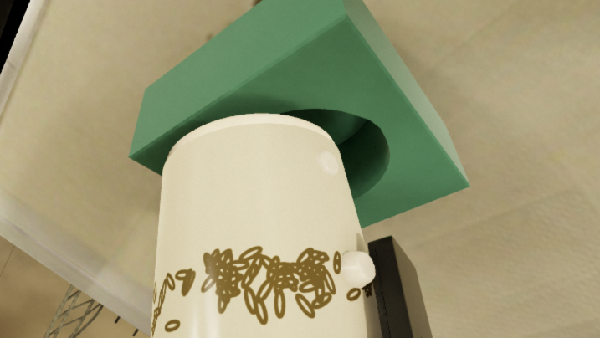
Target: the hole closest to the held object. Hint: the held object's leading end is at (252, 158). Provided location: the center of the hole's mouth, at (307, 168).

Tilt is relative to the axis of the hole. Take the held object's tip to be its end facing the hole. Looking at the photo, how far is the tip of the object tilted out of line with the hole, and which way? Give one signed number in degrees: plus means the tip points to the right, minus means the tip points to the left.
-4°
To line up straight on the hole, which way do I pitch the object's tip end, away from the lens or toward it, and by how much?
Away from the lens, 10°
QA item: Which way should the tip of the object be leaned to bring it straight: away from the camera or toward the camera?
The tip should be leaned 10° away from the camera.
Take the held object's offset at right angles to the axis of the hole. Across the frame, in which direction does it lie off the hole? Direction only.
left
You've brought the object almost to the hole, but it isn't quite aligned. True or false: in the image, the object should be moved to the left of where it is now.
False
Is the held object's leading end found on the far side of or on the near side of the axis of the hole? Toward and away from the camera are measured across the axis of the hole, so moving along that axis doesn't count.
near side
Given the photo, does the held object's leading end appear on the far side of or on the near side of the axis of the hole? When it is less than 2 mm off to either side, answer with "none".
near side
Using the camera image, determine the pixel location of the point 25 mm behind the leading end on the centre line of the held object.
(259, 224)
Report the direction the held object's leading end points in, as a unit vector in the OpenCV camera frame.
[-0.13, -0.86, 0.49]
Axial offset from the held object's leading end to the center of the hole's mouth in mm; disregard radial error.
6.2 mm
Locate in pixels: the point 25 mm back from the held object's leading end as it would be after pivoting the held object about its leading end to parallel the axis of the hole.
(252, 219)
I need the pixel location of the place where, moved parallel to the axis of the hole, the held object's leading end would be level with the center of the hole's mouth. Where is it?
(252, 145)
